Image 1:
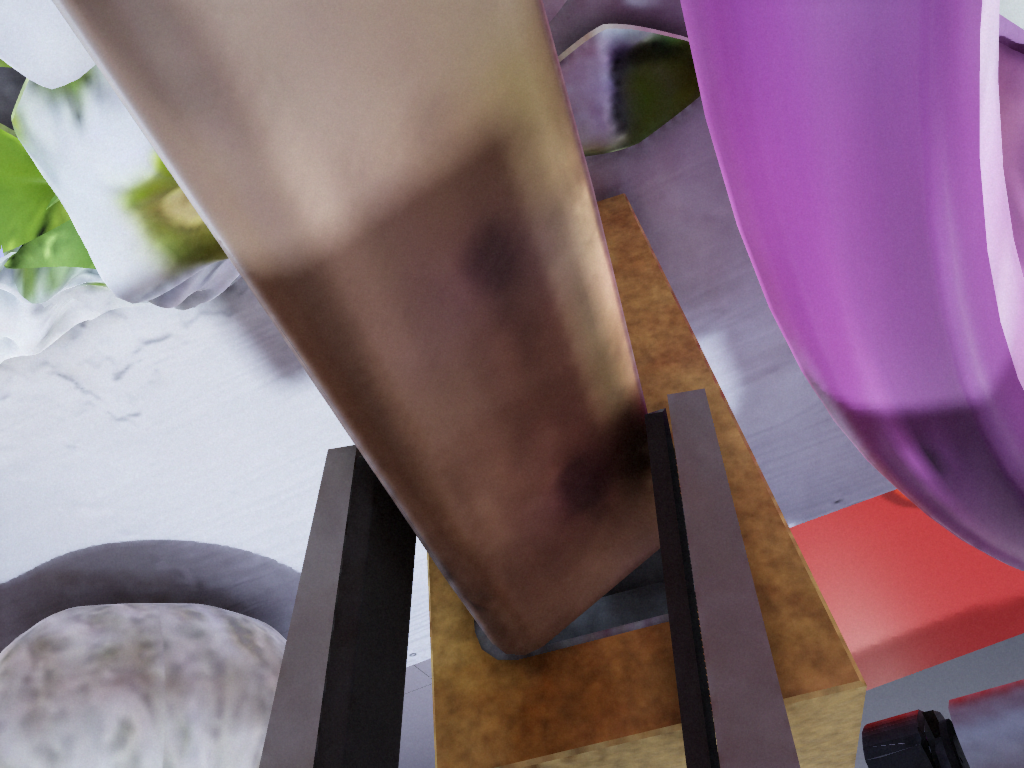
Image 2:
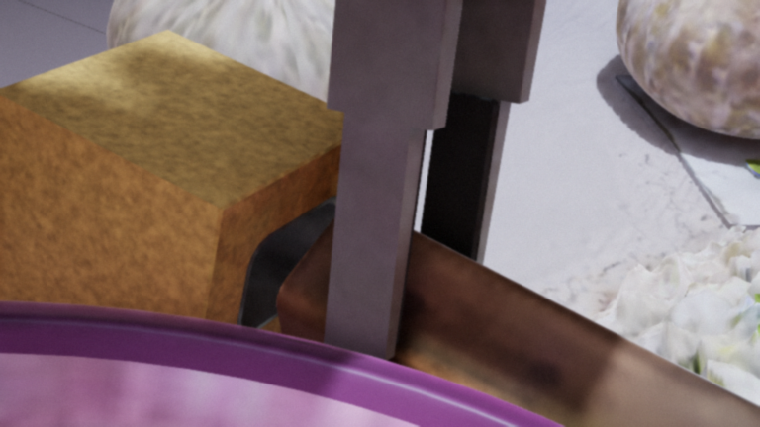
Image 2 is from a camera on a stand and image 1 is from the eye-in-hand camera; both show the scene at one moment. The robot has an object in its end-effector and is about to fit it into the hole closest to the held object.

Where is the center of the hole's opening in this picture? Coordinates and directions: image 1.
[580, 559]
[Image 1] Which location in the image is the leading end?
[557, 548]
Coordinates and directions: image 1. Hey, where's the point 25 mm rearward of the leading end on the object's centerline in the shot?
[506, 440]
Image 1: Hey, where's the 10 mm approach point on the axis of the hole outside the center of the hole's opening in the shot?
[565, 523]
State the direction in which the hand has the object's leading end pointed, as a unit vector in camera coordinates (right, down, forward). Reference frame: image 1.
[0.29, 0.69, 0.67]
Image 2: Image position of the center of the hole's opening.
[290, 266]
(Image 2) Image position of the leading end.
[316, 270]
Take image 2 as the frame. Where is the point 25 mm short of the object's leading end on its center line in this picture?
[415, 322]
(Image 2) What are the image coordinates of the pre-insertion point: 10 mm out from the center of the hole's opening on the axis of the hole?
[328, 286]
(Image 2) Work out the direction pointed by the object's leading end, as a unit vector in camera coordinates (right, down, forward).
[-0.84, -0.42, 0.34]
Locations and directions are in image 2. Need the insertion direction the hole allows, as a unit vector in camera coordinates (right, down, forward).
[-0.84, -0.41, 0.36]
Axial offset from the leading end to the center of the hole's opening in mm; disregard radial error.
5.1 mm
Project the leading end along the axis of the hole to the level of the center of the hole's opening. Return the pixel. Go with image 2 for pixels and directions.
[297, 260]
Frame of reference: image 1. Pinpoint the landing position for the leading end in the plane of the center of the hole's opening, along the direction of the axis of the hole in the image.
[564, 566]
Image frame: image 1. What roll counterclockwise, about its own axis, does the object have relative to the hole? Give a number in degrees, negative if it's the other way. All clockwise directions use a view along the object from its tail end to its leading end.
+27
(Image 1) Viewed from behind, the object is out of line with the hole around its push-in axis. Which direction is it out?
Counterclockwise
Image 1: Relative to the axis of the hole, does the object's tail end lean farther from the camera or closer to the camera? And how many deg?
1° farther
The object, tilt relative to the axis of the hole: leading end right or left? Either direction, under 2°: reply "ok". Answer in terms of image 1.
ok
